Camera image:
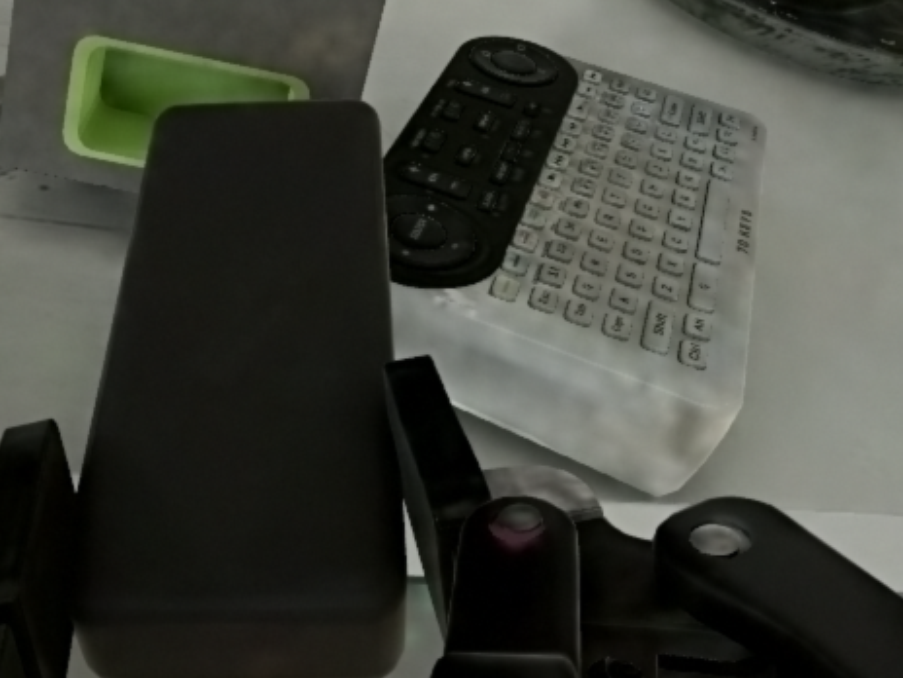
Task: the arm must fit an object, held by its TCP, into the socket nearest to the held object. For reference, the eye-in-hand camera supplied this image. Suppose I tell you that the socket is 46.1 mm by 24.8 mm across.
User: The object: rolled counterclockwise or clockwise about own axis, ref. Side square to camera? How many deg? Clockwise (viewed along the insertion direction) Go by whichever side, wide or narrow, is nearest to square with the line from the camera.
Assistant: Counterclockwise, 7 degrees

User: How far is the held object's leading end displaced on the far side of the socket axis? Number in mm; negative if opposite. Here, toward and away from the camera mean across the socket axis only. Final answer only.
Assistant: -5

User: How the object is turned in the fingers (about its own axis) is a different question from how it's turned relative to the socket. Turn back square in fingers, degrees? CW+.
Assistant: -3°

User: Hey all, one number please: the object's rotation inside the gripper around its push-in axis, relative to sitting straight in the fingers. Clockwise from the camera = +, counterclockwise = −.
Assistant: 3°

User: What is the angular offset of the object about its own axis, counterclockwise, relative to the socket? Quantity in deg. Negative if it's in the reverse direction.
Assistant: 15

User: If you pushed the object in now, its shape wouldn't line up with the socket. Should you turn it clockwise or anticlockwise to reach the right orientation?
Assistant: Turn it clockwise.

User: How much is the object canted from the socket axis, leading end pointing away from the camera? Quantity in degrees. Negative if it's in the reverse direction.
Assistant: -17

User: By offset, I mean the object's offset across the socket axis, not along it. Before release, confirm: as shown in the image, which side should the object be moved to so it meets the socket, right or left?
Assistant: Left

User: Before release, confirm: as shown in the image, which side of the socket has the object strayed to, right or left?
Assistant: Right

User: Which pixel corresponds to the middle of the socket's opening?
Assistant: (185, 116)

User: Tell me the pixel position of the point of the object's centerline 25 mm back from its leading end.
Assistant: (264, 221)

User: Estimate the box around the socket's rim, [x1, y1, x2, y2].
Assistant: [75, 42, 298, 187]

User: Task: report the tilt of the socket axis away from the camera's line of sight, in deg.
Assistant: 20 degrees

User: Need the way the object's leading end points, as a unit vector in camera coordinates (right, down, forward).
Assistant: [0.03, -0.66, 0.75]

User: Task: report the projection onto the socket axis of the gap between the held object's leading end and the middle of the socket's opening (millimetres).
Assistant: 17 mm

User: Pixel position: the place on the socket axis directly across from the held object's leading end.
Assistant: (177, 144)

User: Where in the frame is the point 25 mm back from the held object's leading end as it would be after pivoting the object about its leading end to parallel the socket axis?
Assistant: (266, 188)
